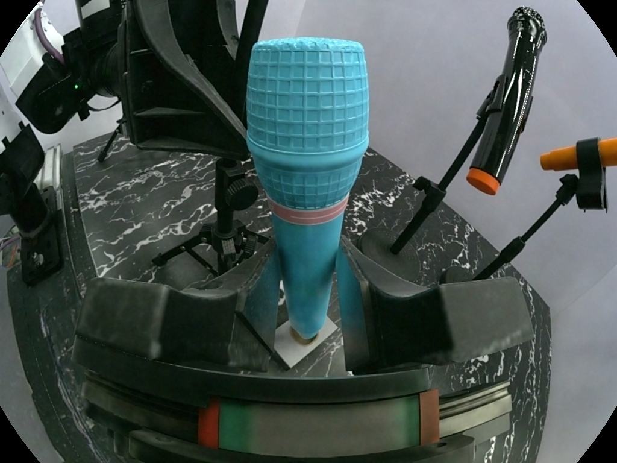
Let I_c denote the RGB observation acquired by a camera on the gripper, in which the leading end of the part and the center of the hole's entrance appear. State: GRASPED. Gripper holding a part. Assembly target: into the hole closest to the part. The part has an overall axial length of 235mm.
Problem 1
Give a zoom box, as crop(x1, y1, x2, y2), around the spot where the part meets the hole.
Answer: crop(260, 280, 360, 380)
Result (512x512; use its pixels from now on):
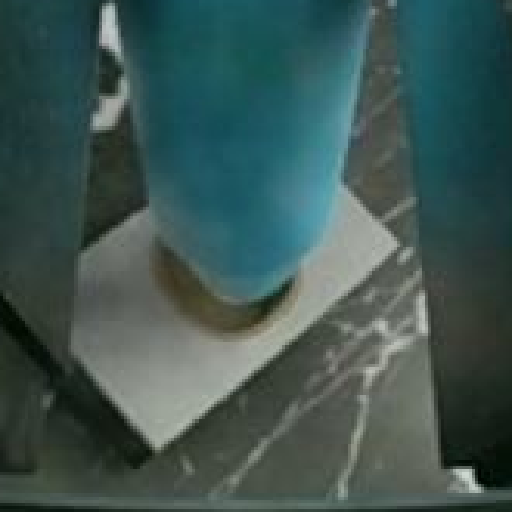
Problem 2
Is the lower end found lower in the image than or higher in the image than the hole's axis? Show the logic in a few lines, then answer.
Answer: Lower end at [242, 265], hole at [227, 268]
Gap along the axis ≈ 10.0 mm
Pushed straight in, it lands at [228, 281]
Its miss has a component of 13.2 px down in the image
Scale that way ≈ 4.51 px/mm
Offset = 13.2 / 4.51 = 2.9 mm
=> Lower
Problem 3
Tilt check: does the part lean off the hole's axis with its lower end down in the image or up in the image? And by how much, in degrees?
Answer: Down, 1°
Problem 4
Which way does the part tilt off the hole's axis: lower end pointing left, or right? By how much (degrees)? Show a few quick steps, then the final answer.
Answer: Lower end at [242, 265]
50 mm back along its center line: [243, 159]
If it were straight, that would be at [326, 166]
The difference has a component of 79.8 px left
At about 5.96 px/mm, that's 79.8 / 5.96 = 13.4 mm
Its top leans asin(13.4 / 50) = 16° that way, so its lower end points right
=> Right, 16°
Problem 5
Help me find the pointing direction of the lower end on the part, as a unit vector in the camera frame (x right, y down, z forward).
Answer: [-0.01, 0.69, 0.72]
